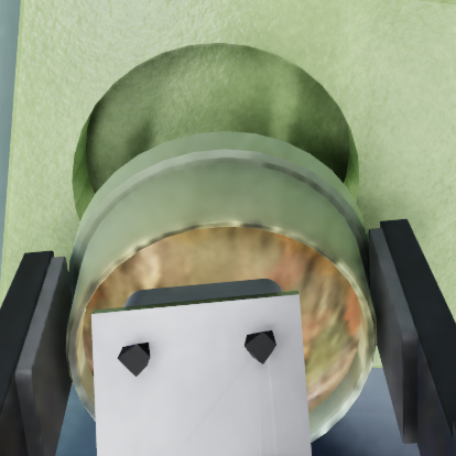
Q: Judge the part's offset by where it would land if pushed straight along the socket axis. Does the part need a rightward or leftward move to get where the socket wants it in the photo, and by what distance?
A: Leftward, 2.2 mm

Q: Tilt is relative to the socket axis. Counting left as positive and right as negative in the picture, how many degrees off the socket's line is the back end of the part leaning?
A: -2°

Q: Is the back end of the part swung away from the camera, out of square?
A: Yes

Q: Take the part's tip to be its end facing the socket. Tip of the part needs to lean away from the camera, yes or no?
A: Yes

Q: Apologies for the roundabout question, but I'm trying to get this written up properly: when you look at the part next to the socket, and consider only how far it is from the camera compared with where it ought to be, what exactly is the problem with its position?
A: It's too far from the camera

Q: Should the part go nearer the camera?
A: Yes

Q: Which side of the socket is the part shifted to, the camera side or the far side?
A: The far side, 16.5 mm.
